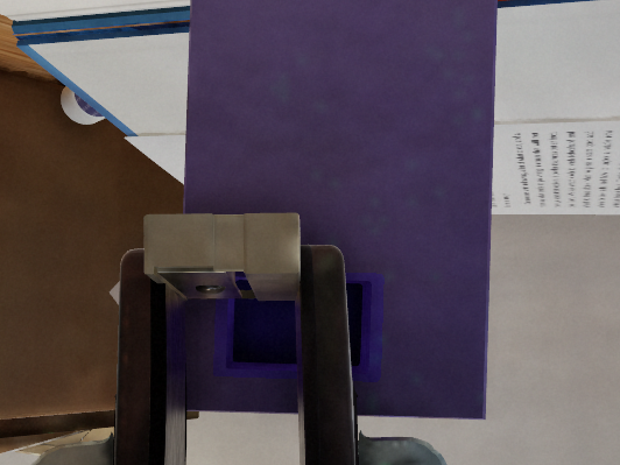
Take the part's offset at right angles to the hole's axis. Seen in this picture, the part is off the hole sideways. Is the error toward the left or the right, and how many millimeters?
Toward the left, 9.7 mm
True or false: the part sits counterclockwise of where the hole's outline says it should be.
True.
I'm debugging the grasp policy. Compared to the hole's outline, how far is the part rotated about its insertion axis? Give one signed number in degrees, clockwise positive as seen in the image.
-2°
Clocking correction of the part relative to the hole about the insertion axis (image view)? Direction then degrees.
CW 2 deg
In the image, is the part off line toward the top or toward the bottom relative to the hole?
Toward the top
